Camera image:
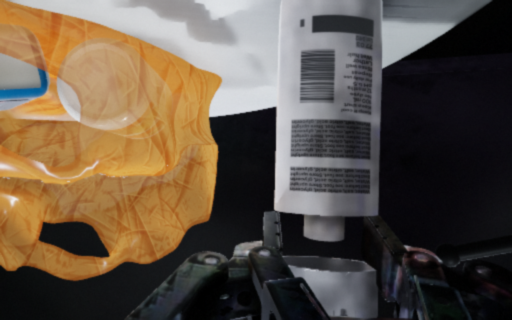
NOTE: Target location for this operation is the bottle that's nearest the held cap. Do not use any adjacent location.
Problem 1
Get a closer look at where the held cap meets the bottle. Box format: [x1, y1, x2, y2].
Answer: [270, 170, 420, 320]
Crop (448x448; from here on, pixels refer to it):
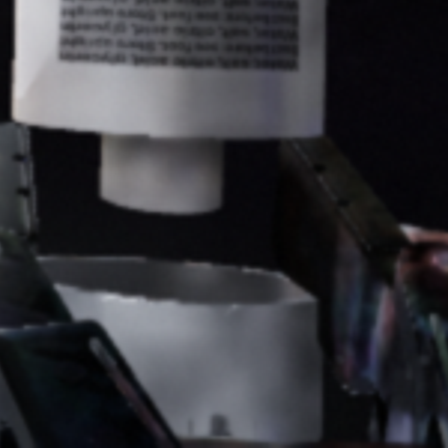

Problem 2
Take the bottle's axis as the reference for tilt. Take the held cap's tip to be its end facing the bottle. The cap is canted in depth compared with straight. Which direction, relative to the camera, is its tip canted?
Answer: Away from the camera

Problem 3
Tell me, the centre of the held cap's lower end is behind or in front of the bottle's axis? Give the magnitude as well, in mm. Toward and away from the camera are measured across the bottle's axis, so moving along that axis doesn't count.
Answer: Unclear from this view: somewhere between 5.0 mm in front and 6.0 mm behind. A closer look or another angle would help.
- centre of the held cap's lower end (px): (160, 276)
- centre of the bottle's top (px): (160, 200)
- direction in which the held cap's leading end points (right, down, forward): [0.05, -0.99, 0.09]

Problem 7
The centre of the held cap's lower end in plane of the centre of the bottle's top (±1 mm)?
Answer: no
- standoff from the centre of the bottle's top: 11.2 mm
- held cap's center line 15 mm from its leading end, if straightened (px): (158, 377)
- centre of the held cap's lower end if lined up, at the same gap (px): (158, 275)
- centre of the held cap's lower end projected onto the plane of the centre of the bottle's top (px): (162, 201)
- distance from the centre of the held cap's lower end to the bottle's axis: 0.7 mm
